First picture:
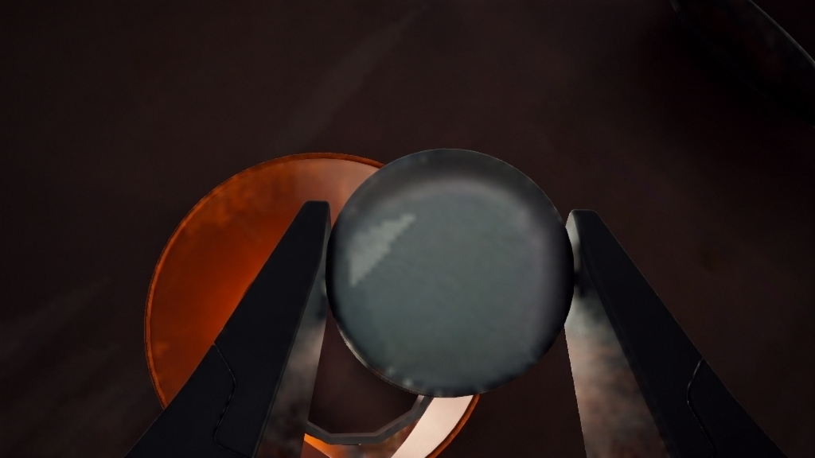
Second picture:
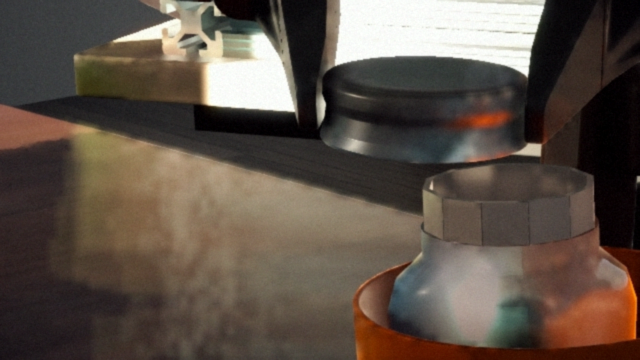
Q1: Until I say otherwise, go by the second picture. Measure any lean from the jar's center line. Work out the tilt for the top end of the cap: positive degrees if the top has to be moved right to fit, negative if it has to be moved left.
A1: -4°
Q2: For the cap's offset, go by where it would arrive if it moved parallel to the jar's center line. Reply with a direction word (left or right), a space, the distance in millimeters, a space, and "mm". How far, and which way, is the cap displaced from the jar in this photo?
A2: left 17 mm
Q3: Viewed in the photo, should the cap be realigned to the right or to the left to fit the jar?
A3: Right
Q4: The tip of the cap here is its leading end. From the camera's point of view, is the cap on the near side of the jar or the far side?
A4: The near side.
